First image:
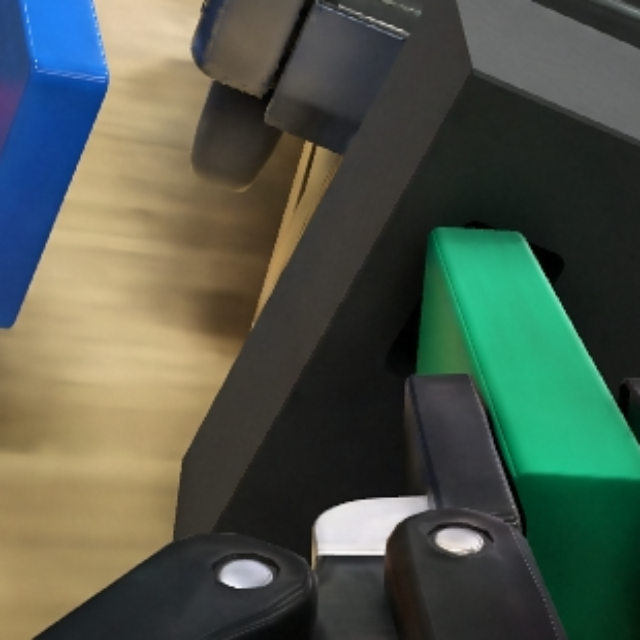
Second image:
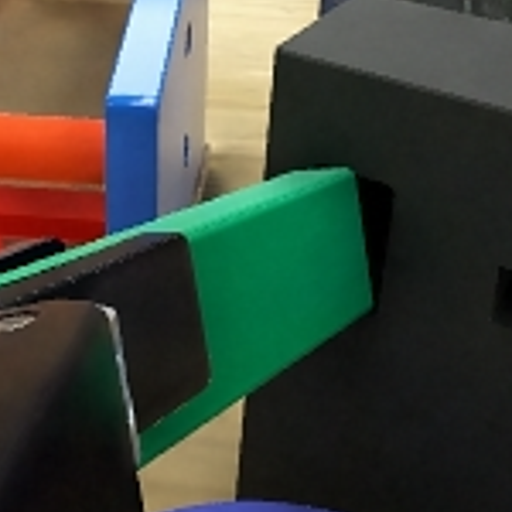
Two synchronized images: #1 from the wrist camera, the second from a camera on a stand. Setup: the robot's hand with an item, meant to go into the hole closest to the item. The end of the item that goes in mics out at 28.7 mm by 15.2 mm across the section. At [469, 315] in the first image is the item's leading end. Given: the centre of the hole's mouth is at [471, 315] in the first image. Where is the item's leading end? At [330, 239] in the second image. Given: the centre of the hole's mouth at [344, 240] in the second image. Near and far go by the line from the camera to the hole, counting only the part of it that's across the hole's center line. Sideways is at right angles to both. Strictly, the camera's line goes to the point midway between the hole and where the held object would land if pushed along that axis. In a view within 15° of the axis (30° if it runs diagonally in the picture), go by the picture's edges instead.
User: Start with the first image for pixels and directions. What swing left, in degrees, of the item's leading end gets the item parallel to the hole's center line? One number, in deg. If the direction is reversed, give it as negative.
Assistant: -3
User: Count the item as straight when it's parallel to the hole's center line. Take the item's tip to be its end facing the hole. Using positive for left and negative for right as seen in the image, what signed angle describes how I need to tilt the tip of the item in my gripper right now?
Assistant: -3°
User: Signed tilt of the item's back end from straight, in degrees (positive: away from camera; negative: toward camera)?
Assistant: -13°
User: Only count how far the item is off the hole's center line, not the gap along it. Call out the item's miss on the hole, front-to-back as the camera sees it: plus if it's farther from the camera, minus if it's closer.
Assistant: -2 mm
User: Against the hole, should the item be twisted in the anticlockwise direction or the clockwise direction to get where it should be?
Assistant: clockwise
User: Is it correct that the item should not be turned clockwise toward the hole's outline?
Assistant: No
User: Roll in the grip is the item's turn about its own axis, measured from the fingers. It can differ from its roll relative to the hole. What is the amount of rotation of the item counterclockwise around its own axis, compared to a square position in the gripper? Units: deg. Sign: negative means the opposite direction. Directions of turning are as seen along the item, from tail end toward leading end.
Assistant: -2
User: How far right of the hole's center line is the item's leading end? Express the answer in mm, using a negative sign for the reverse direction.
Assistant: 0
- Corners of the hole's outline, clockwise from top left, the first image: [468, 217], [570, 259], [474, 406], [378, 368]
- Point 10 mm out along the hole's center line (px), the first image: [477, 349]
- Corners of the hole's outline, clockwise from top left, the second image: [312, 160], [395, 187], [376, 319], [298, 289]
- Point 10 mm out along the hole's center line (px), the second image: [325, 264]
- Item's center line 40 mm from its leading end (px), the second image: [223, 293]
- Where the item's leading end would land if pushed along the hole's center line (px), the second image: [338, 231]
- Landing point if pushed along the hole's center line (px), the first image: [466, 303]
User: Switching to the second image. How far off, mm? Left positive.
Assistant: 2 mm
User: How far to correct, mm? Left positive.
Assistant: -2 mm
